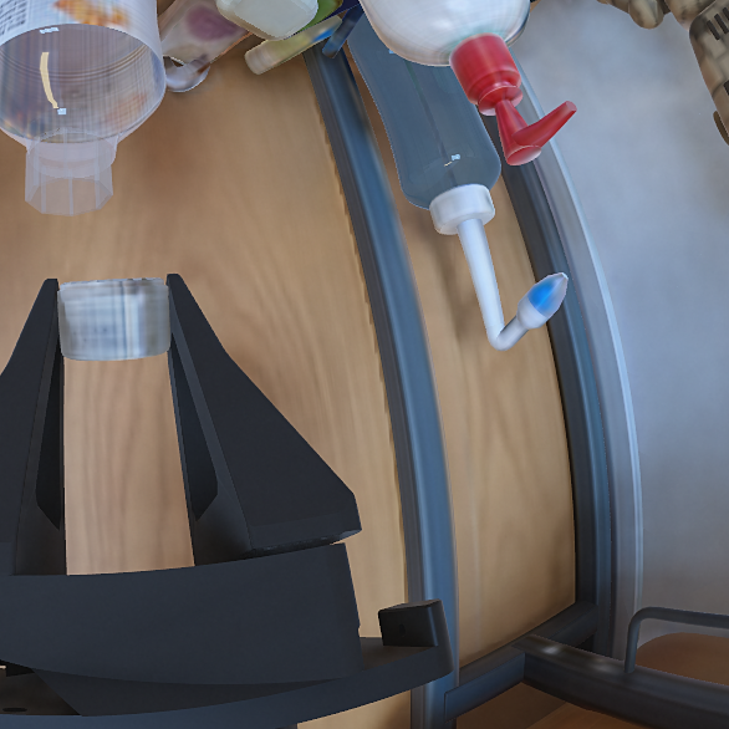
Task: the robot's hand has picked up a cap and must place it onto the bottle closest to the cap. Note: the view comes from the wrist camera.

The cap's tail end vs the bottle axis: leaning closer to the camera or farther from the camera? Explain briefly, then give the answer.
Leading end at (111, 280)
10 mm back along its center line: (113, 318)
If it were straight, that would be at (114, 317)
The difference has a component of 2.6 px farther from the camera
At about 0.93 px/mm, that's 2.6 / 0.93 = 2.8 mm
Its tail end leans asin(2.8 / 10) = 16° that way, so its leading end points closer to the camera
Answer: farther
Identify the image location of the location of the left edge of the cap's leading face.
(60, 283)
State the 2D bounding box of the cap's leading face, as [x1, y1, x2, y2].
[59, 277, 163, 283]
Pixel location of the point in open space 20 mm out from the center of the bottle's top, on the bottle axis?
(71, 266)
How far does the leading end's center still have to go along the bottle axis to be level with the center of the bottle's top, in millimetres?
24.0 mm
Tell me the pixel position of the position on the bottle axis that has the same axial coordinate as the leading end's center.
(72, 281)
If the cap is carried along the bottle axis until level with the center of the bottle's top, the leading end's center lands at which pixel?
(106, 198)
